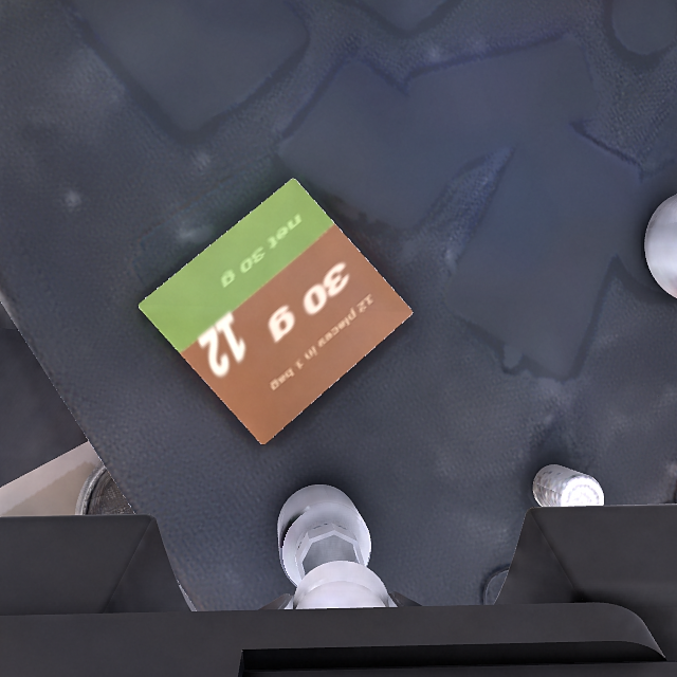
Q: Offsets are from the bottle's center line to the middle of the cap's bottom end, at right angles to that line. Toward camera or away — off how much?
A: 2.9 mm away from the camera.
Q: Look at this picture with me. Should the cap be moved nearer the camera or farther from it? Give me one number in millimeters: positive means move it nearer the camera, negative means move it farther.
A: +2.9 mm
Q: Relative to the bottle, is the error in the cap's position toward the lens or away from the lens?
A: Away from the lens
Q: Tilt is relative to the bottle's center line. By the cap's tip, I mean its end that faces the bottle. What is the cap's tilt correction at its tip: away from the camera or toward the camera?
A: The tip needs 5.1° away from the camera.
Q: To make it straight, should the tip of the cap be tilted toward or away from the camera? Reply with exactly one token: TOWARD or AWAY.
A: AWAY
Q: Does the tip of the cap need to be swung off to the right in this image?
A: No.
